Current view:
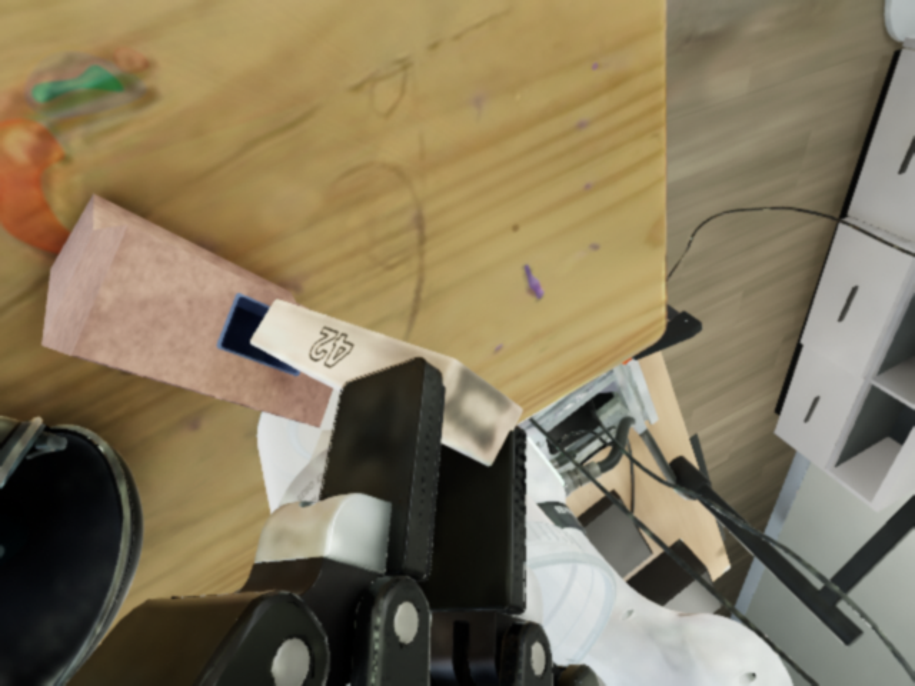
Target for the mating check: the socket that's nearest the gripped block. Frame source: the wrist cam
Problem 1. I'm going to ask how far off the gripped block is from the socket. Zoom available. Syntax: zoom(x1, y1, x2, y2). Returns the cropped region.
zoom(90, 50, 600, 560)
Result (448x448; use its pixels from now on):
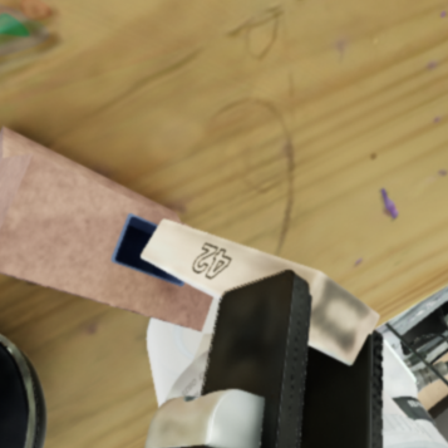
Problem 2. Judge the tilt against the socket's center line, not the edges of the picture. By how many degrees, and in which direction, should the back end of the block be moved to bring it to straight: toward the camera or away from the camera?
3°, away from the camera
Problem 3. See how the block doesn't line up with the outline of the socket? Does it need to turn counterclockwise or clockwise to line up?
counterclockwise
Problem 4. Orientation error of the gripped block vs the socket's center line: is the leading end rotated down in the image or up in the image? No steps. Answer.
Up
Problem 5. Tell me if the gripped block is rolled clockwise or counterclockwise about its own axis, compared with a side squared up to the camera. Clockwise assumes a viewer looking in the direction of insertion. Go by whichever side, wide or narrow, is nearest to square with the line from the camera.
Clockwise
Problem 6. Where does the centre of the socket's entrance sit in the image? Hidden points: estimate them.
x=157, y=251
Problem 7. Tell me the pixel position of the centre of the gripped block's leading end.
x=181, y=255
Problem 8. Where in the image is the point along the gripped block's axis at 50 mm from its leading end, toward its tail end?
x=272, y=294
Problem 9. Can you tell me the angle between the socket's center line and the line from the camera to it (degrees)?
29°
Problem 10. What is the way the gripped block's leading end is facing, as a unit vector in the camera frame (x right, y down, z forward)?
[-0.67, -0.20, 0.72]
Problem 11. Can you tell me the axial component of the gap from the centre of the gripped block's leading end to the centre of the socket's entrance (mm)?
15.2 mm
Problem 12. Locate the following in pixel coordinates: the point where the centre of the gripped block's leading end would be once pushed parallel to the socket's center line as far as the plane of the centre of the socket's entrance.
x=157, y=251
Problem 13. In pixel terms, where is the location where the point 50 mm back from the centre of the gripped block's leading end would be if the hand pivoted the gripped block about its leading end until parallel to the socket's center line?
x=285, y=270
